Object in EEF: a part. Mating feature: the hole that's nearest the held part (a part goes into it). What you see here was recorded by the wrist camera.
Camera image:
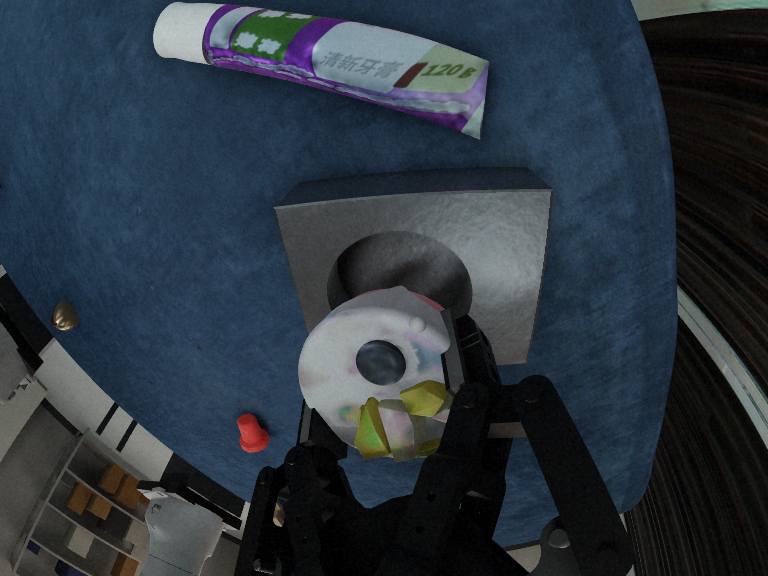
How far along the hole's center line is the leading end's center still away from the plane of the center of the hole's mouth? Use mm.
26 mm

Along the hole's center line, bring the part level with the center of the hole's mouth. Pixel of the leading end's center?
(399, 323)

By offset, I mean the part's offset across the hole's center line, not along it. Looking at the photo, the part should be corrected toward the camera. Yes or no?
Yes

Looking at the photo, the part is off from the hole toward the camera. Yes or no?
No

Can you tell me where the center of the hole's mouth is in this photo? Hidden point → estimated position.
(399, 298)

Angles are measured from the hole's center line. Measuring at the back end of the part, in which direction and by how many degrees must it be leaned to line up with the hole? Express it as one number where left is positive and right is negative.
-10°

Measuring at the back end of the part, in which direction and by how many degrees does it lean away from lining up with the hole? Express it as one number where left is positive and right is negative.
+10°

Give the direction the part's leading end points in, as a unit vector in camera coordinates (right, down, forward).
[0.25, -0.30, 0.92]

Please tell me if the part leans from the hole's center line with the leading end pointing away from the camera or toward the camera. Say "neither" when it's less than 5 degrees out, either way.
Away

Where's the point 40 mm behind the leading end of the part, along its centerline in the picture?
(371, 411)

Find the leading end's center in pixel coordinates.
(396, 358)

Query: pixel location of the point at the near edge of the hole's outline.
(404, 231)
